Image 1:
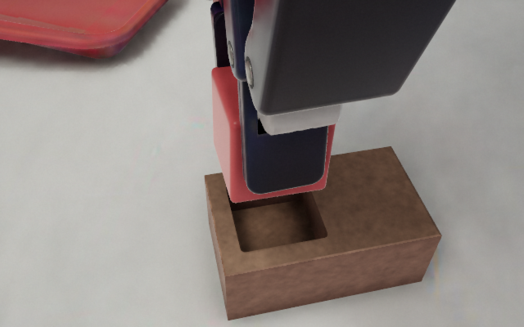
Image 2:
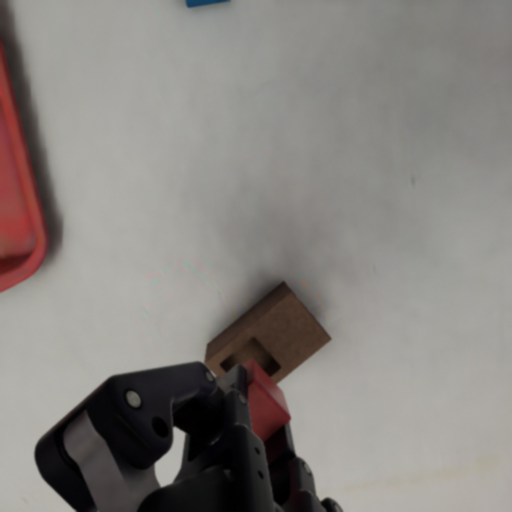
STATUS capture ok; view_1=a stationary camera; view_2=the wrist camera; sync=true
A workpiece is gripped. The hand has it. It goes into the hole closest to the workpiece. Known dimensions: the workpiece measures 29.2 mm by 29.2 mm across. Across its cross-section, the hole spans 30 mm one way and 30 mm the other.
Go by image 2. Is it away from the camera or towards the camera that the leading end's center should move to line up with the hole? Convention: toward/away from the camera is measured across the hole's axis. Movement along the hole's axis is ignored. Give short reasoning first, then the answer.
Image 2: leading end at (249, 390), hole at (250, 366)
Image 1: leading end at (267, 166), hole at (274, 210)
Let g be the gap along the axis, d the offset away from image 2's camera, and s the offset to the right in image 2
s ≈ -2.5 mm
In image 2 it looks 13.7 mm out along the axis: 0.47 g + 0.88 d + 0.01 s = 13.7
In image 1 it looks 13.6 mm out along the axis: 0.62 g - 0.75 d - 0.23 s = 13.6
Solving: g = 24.2 mm, d = 2.7 mm
=> towards

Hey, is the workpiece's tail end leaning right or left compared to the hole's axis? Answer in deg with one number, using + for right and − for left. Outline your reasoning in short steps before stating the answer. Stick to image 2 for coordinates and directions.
Leading end at (249, 390)
20 mm back along its center line: (251, 409)
If it were straight, that would be at (251, 412)
The difference has a component of 0.4 px left
At about 1.9 px/mm, that's 0.4 / 1.9 = 0.2 mm
Its tail end leans asin(0.2 / 20) = 1° that way, so its leading end points right
=> -1

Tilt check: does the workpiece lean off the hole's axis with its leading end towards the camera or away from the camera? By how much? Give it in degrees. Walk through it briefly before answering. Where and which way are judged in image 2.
If it were straight, the workpiece would be seen about 32° from end-on
It's seen about 26° from end-on
Its tail end leans 32 - 26 = 6° towards the camera, so its leading end points away from the camera
=> away, 6 degrees
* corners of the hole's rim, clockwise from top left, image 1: (225, 185), (304, 172), (329, 237), (241, 253)
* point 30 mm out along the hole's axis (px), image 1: (278, 149)
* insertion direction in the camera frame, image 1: [-0.02, 0.69, 0.72]
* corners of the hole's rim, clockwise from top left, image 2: (218, 364), (253, 335), (282, 367), (247, 395)
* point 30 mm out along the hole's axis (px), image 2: (254, 391)
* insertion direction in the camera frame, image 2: [-0.08, -0.15, 0.98]
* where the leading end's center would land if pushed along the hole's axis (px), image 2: (247, 370)
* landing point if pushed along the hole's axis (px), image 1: (265, 213)
